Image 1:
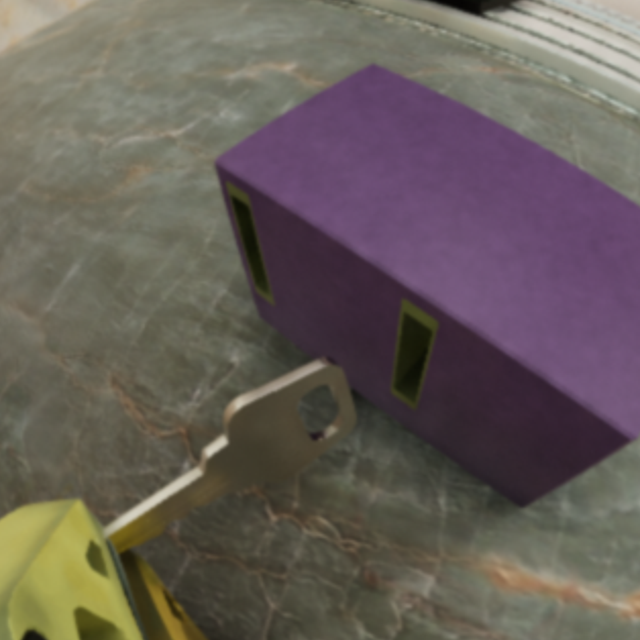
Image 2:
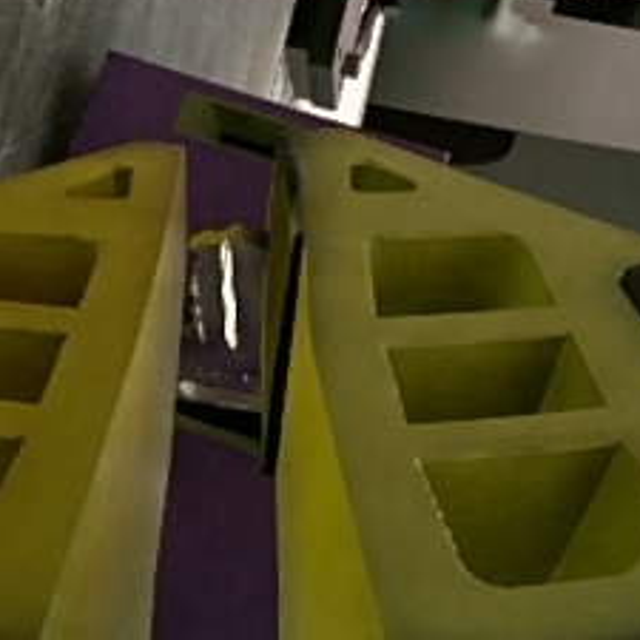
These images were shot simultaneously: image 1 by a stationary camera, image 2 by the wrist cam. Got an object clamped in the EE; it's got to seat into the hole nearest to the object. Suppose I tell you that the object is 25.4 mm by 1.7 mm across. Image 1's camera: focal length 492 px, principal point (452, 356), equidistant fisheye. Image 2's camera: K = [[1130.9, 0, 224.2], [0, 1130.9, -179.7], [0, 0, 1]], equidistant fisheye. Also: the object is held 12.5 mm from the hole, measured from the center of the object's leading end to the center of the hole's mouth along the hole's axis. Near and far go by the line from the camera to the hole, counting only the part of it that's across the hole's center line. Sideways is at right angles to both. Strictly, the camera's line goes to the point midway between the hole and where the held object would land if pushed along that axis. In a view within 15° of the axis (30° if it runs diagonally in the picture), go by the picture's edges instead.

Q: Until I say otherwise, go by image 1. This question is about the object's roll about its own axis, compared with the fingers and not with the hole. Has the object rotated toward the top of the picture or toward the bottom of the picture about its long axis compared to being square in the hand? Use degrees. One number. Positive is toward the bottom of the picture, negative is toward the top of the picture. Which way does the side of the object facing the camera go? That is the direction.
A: 9
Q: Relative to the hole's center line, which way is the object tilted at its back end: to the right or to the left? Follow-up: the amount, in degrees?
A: 17° left
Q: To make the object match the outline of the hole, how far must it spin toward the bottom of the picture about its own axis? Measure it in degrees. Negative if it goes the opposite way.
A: 11
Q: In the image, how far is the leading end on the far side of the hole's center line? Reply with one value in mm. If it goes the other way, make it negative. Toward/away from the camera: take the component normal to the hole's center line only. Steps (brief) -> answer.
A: Leading end at (349, 392), hole at (410, 364)
Gap along the axis ≈ 12.5 mm
Pushed straight in, it lands at (397, 337)
Its miss has a component of 11.9 px nearer to the camera
Scale that way ≈ 2.42 px/mm
Offset = 11.9 / 2.42 = 4.9 mm
Answer: -4.9
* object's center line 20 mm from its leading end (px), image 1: (239, 461)
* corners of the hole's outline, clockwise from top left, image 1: (403, 311), (432, 331), (415, 403), (393, 388)
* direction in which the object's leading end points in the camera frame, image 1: [0.78, -0.50, 0.38]
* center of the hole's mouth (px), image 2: (199, 410)
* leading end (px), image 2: (239, 402)
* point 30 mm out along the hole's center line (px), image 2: (162, 410)
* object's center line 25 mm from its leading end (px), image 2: (237, 335)
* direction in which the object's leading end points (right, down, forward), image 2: [0.02, 0.72, 0.69]
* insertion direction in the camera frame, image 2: [0.11, 0.49, 0.86]
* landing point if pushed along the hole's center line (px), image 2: (248, 402)
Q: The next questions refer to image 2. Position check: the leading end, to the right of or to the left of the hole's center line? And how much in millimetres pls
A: 6.6 mm right
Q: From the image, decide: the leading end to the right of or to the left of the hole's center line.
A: right
